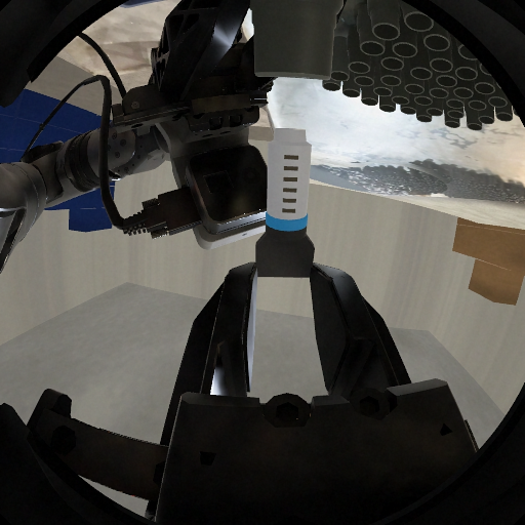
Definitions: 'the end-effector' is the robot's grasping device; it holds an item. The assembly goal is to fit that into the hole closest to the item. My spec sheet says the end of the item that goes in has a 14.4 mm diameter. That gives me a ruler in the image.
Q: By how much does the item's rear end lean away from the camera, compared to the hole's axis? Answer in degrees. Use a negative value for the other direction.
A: -9
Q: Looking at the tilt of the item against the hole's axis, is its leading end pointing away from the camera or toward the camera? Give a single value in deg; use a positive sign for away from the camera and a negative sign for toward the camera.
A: 9
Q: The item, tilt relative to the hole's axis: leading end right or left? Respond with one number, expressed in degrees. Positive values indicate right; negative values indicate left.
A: 0
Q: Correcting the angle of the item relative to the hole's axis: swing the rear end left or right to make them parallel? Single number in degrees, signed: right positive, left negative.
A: 0
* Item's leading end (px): (290, 128)
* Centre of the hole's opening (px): (292, 76)
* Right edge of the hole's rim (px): (326, 79)
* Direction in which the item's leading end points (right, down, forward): [0.00, -0.84, -0.55]
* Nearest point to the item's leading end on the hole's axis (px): (290, 134)
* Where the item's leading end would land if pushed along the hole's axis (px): (291, 77)
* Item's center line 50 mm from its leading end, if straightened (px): (284, 247)
